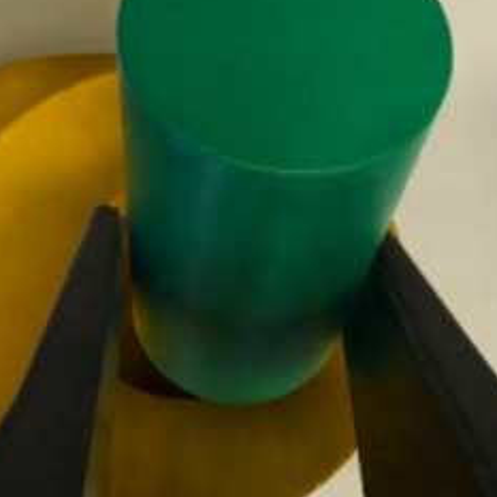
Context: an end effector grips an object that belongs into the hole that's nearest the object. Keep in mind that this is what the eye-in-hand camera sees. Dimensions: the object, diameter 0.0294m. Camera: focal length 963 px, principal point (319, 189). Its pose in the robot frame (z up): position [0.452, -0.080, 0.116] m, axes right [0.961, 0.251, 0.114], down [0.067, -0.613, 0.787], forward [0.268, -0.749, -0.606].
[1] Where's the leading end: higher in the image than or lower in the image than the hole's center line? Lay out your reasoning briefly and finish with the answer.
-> Leading end at (239, 302), hole at (186, 284)
Gap along the axis ≈ 4.8 mm
Pushed straight in, it lands at (232, 308)
Its miss has a component of 21.4 px down in the image
Scale that way ≈ 6.89 px/mm
Offset = 21.4 / 6.89 = 3.1 mm
So: Lower
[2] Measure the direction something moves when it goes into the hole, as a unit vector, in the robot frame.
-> [0.00, -0.93, -0.37]
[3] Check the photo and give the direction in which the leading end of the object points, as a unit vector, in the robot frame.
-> [0.12, -0.98, -0.14]
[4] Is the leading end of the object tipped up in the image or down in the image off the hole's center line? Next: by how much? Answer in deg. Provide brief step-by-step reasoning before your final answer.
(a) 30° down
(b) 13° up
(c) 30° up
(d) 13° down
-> Leading end at (239, 302)
50 mm back along its center line: (277, 93)
If it were straight, that would be at (347, 206)
The difference has a component of 112.7 px up in the image
At about 10.1 px/mm, that's 112.7 / 10.1 = 11.2 mm
Its rear end leans asin(11.2 / 50) = 13° that way, so its leading end points down in the image
So: d
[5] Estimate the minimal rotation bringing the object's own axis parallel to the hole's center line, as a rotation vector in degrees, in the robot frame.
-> [13, 3, -7]
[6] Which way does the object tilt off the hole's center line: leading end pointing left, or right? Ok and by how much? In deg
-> 7° right
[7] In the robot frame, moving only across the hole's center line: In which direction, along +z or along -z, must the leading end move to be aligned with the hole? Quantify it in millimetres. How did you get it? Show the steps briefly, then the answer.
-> Move right ≈ -6.9 mm, along [1.00, -0.01, 0.01]
Move down in the image ≈ -3.1 mm, along [-0.02, -0.37, 0.93]
z: -6.9 × 0.01 + -3.1 × 0.93 = -3.0 mm
So: 3.0 mm -z
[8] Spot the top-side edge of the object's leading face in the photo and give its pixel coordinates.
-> (240, 209)
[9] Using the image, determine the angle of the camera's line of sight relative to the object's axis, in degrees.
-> 24
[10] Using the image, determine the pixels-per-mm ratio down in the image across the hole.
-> 6.9
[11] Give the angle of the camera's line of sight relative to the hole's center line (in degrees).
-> 14
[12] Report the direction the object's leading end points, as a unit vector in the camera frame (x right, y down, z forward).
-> [-0.14, 0.50, 0.86]
